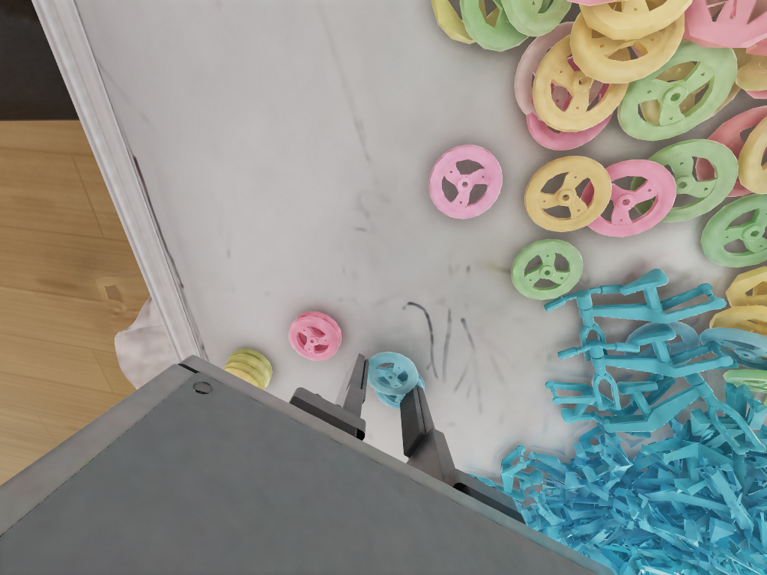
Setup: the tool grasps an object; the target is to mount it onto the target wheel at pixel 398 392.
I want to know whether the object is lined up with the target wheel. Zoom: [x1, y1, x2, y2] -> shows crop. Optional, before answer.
[330, 300, 470, 440]
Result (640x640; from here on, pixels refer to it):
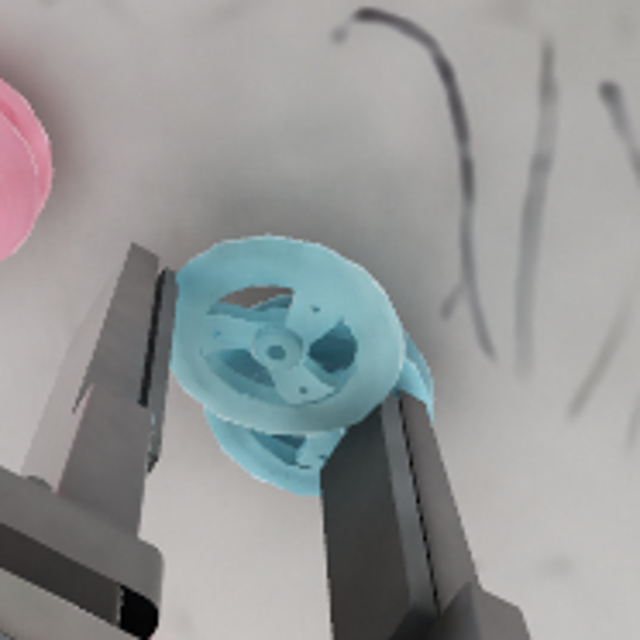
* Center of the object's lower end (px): (282, 324)
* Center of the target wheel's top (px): (313, 422)
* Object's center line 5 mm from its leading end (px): (276, 353)
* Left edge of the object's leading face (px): (164, 299)
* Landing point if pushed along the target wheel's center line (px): (283, 317)
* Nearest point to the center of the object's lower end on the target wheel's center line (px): (312, 430)
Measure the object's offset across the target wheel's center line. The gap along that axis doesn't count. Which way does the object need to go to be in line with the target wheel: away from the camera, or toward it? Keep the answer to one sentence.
It needs to go away from the camera.
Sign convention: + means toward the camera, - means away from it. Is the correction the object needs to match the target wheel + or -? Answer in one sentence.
The correction is -.
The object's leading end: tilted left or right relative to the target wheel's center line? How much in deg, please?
Left, 1°
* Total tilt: 1°
